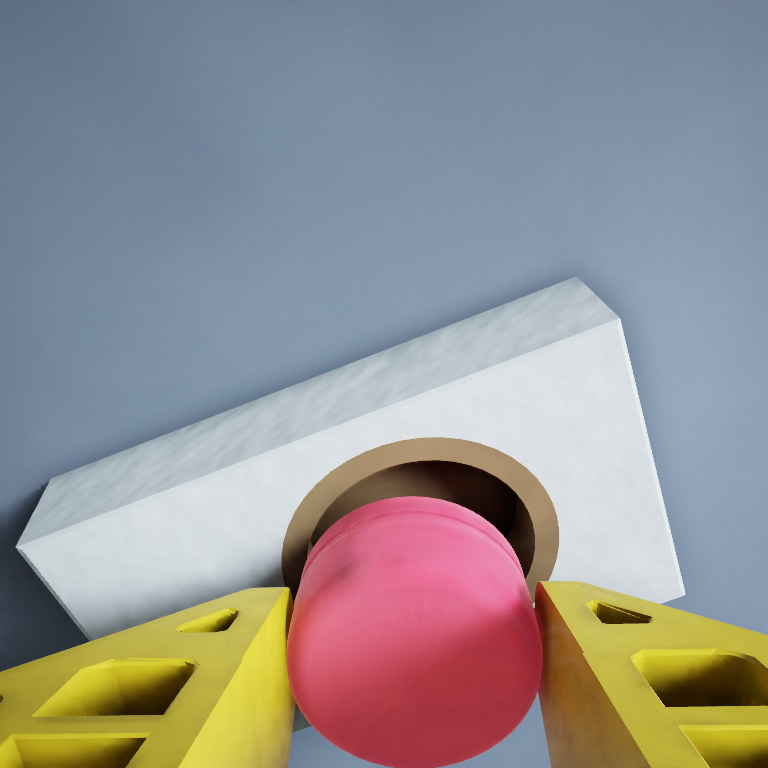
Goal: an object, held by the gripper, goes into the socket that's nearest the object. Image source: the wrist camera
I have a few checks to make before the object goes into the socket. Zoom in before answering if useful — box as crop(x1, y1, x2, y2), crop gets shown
crop(200, 368, 600, 768)
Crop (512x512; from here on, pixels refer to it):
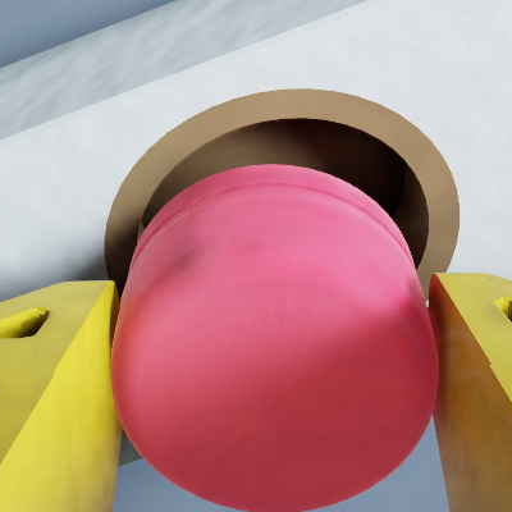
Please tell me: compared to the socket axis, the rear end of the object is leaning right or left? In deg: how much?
Left, 6°
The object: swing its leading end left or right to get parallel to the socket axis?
Left
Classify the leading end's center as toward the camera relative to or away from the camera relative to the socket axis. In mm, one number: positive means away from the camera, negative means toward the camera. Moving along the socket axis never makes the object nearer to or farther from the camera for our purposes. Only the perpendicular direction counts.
3.6
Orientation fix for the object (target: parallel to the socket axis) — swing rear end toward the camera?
No
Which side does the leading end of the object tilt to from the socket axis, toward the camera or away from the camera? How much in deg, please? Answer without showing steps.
Away, 8°
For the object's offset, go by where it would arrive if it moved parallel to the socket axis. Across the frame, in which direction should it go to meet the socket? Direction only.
right
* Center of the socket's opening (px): (284, 243)
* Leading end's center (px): (271, 289)
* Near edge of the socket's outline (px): (259, 122)
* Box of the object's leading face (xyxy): [129, 163, 415, 404]
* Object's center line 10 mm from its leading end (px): (273, 350)
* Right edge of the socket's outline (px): (428, 212)
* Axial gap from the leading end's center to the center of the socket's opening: 2.8 mm
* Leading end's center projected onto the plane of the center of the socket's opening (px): (268, 272)
